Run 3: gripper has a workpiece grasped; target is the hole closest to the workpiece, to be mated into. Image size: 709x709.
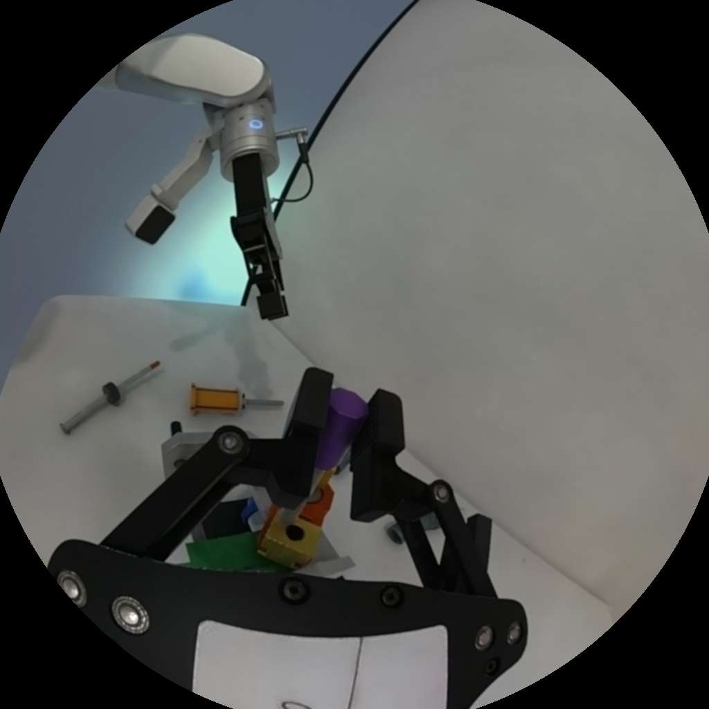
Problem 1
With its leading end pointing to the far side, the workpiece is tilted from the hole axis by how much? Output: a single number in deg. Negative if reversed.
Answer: 1
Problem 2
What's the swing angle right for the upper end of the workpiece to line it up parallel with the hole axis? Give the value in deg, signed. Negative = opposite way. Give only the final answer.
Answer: 0
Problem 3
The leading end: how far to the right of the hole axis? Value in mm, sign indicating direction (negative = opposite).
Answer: -6.8
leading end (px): (285, 521)
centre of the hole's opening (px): (295, 532)
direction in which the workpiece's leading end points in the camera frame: [-0.40, 0.84, 0.36]
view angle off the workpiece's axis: 29°
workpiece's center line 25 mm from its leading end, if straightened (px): (299, 495)
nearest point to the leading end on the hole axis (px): (297, 528)
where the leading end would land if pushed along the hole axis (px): (282, 525)
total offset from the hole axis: 6.8 mm
